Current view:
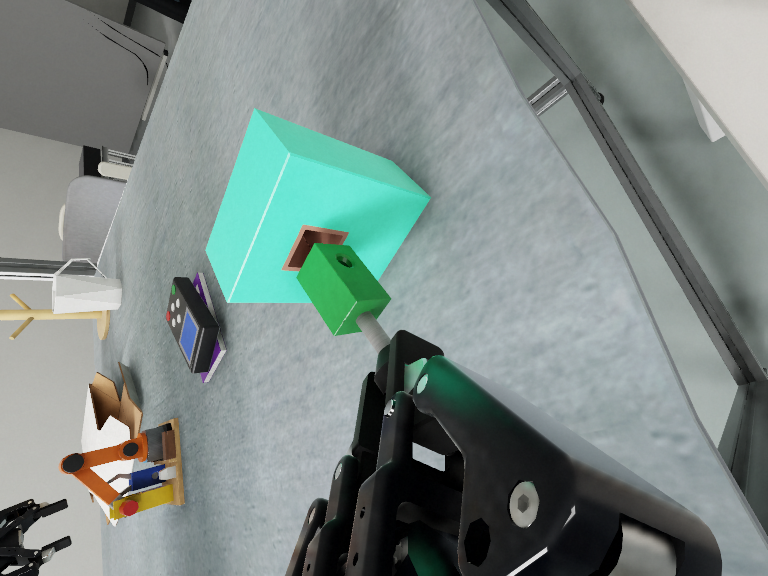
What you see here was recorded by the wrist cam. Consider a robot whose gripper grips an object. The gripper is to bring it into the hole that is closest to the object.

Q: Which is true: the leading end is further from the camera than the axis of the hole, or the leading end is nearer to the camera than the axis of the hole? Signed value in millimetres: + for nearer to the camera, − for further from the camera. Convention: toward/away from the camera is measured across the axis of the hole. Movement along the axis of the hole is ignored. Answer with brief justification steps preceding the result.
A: Leading end at (323, 261), hole at (315, 251)
Gap along the axis ≈ 8.5 mm
Pushed straight in, it lands at (315, 250)
Its miss has a component of 0.3 px nearer to the camera
Scale that way ≈ 1.38 px/mm
Offset = 0.3 / 1.38 = 0.2 mm
Answer: 0.2
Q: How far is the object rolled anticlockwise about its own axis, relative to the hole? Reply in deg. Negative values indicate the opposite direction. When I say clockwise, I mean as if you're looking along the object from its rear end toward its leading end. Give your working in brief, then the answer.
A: Across its leading end, its midline runs from (313, 277) to (332, 243)
Matched to the hole, that would run from (313, 277) to (332, 243)
So it's rolled about 0°
Answer: 0
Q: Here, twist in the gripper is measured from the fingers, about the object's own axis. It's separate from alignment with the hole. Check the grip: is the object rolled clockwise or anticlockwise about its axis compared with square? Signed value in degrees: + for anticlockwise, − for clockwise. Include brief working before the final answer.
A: Across its leading end, its midline runs from (313, 277) to (332, 243)
Square in the fingers, that would run from (313, 277) to (332, 243)
So it's rolled about 0°
Answer: 0
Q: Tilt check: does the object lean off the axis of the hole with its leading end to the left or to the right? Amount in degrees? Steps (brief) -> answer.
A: Leading end at (323, 261)
50 mm back along its center line: (377, 337)
If it were straight, that would be at (373, 336)
The difference has a component of 3.1 px to the right
At about 2.36 px/mm, that's 3.1 / 2.36 = 1.3 mm
Its rear end leans asin(1.3 / 50) = 1° that way, so its leading end points to the left
Answer: 1° left
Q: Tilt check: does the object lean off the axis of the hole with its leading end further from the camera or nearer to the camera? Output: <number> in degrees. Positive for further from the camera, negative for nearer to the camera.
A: -5
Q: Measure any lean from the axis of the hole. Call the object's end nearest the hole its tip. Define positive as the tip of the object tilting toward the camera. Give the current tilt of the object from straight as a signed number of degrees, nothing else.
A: 5
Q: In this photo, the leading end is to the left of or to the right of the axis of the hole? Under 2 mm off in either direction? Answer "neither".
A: neither
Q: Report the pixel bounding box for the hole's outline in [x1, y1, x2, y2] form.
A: [287, 229, 343, 269]
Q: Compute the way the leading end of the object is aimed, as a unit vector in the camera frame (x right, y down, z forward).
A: [-0.55, -0.69, 0.47]
